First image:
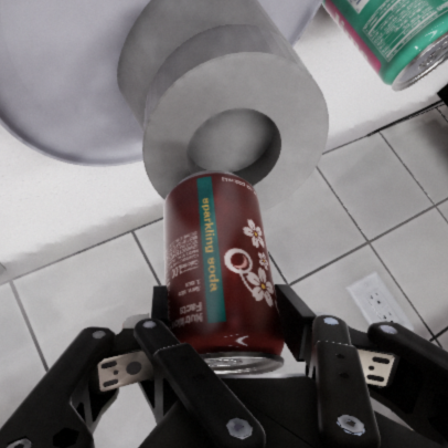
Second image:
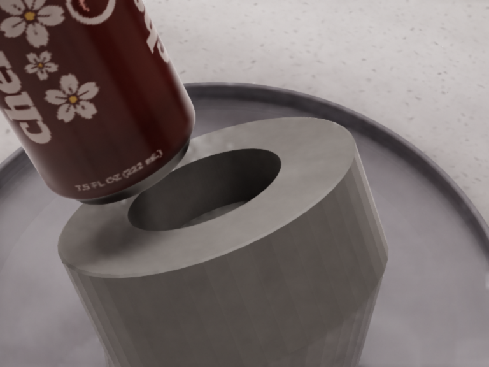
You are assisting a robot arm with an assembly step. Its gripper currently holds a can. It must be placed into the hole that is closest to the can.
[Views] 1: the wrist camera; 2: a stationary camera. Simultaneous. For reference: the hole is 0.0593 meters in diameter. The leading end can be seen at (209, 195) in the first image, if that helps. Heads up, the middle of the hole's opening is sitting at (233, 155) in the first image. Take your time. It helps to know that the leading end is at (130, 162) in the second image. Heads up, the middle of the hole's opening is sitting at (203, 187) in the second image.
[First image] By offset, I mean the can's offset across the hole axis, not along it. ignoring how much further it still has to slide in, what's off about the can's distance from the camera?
it's too far
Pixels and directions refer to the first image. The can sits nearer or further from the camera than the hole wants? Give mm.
Further, 10.1 mm.
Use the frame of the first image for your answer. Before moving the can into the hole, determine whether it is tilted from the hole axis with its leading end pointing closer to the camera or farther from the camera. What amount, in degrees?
Closer, 10 degrees
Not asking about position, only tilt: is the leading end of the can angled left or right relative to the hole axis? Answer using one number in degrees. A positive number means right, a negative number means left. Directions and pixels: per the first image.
3
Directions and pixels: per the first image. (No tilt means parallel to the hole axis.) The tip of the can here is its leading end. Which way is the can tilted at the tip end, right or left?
Right
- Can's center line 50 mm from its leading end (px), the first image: (215, 267)
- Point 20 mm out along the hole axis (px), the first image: (237, 174)
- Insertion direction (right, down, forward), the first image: [-0.02, -0.79, 0.62]
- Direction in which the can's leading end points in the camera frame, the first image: [-0.02, -0.89, 0.46]
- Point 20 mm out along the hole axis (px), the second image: (184, 139)
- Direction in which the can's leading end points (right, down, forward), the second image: [0.37, 0.76, 0.53]
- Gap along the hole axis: 21.3 mm
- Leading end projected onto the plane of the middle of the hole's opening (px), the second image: (152, 214)
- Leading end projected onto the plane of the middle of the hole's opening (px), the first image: (206, 174)
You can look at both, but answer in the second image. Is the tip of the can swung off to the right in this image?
Yes.
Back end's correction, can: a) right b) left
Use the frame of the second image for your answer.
a
